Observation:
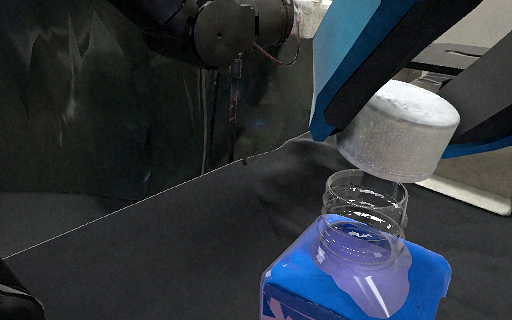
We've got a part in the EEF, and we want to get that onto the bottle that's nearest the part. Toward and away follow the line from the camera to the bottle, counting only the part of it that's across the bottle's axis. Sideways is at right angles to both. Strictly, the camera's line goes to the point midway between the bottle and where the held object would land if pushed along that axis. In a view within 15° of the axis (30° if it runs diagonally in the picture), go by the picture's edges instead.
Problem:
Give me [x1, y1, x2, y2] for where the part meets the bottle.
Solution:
[300, 80, 460, 240]
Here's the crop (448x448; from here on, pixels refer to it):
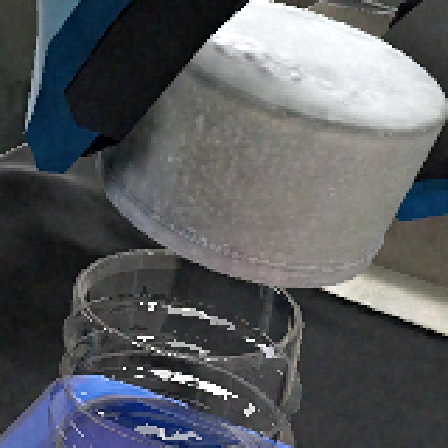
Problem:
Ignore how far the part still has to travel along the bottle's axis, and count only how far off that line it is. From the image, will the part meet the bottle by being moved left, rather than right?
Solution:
Yes
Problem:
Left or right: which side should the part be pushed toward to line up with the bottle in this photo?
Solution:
left
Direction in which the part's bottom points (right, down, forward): [-0.15, 0.80, 0.59]
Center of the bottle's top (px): (185, 297)
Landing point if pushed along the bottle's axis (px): (211, 296)
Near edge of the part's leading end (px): (215, 272)
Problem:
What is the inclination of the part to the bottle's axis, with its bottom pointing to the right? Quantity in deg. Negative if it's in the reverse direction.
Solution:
-11.1
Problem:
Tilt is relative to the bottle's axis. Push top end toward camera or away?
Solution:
away
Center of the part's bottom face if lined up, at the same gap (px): (204, 199)
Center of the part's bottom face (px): (231, 198)
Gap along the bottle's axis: 1.68 cm
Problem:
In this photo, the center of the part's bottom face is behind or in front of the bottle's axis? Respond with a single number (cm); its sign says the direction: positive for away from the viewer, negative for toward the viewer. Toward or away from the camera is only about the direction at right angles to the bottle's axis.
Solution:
+0.20
